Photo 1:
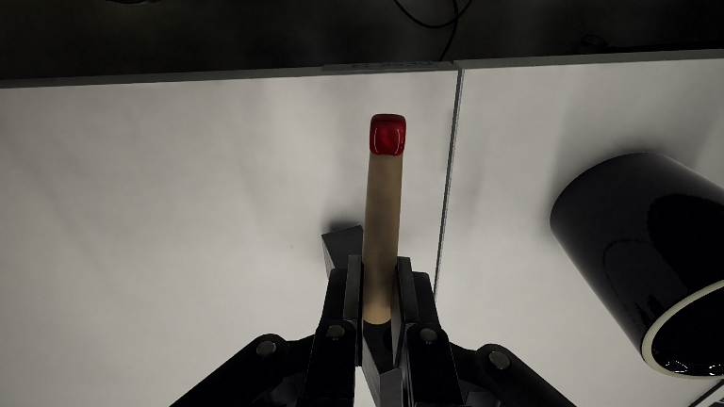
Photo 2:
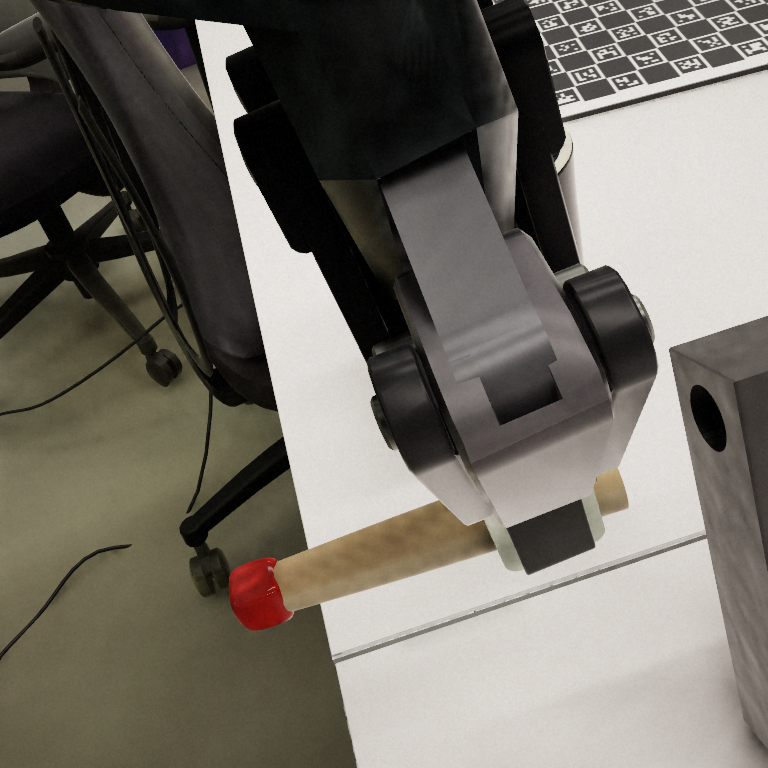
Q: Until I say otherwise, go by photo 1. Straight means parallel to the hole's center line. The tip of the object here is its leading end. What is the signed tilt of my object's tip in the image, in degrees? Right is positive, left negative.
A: -4°
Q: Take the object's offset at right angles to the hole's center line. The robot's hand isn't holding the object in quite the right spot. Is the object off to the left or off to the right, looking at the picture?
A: It's off to the left.
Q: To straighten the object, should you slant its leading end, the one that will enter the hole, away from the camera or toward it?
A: away
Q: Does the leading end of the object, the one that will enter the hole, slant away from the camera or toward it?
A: toward
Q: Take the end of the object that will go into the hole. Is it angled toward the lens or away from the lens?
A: Toward the lens
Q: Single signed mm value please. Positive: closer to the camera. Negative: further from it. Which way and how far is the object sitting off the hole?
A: 4.5
